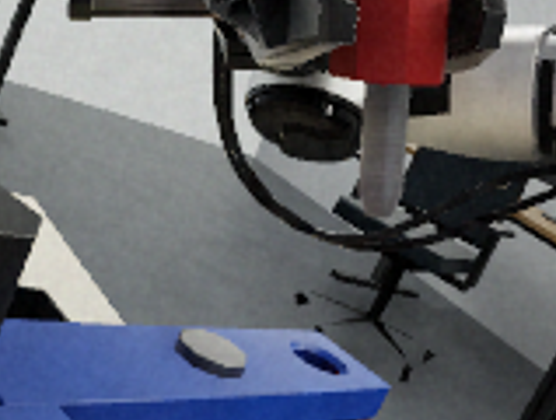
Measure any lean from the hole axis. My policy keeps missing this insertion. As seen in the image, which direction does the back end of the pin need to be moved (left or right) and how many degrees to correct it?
Right, 22 degrees

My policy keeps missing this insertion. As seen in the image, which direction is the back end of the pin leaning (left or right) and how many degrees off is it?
Left, 22 degrees

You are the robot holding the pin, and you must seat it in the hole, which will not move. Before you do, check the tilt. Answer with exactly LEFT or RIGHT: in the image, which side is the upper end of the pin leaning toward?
LEFT

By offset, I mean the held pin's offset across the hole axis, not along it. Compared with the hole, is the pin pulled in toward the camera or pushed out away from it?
Pushed out

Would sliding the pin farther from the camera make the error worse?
Yes

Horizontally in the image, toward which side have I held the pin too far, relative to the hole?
The left.

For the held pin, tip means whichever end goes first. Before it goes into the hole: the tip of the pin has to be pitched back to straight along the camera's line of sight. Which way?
Toward the lens

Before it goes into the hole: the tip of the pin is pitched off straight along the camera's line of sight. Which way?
Away from the lens
